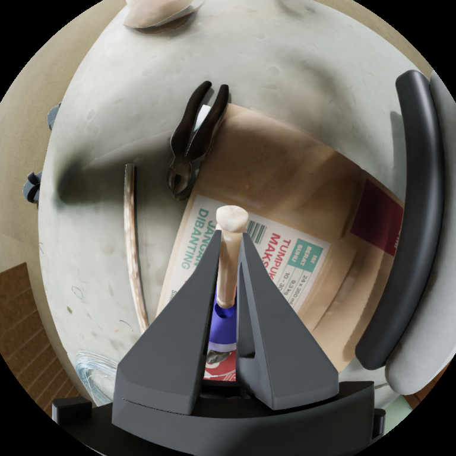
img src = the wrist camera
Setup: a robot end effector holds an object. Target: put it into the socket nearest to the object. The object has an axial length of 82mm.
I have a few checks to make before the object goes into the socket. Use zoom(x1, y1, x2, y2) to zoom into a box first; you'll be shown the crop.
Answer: zoom(170, 250, 270, 350)
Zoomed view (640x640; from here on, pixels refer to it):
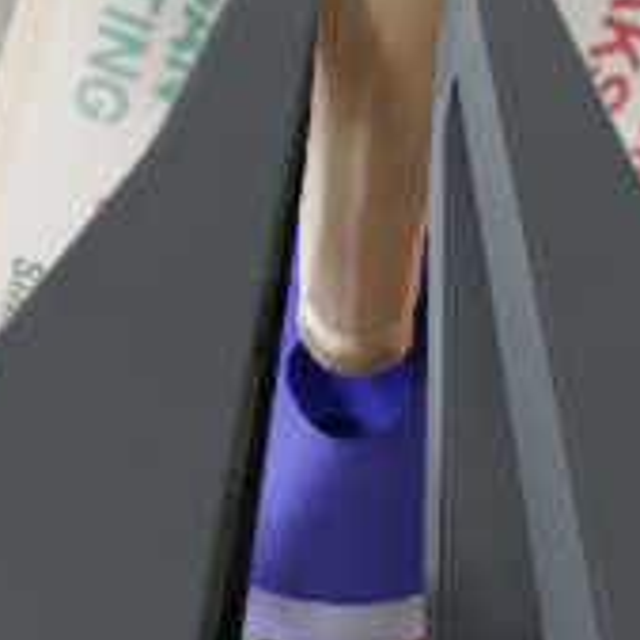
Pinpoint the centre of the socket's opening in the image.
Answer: [347, 379]
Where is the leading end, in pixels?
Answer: [354, 329]
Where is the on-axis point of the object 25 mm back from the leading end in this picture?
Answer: [364, 210]
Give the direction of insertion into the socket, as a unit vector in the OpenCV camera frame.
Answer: [-0.04, 0.72, 0.69]
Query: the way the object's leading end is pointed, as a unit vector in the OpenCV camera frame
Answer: [-0.05, 0.82, 0.57]
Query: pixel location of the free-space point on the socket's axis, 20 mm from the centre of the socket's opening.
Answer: [351, 318]
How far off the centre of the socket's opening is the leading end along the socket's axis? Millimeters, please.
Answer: 4.9 mm
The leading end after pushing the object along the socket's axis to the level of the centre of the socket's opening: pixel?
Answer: [353, 343]
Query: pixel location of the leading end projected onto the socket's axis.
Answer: [348, 365]
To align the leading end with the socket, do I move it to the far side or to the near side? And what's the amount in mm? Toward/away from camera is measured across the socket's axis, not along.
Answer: 5.1 mm to the near side
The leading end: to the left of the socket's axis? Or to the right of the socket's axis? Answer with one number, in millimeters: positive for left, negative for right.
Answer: -0.4
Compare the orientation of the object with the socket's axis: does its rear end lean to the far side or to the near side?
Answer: far side
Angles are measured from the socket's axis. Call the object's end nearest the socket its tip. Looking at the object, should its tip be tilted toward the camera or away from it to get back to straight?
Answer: away
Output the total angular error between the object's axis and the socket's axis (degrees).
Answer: 9
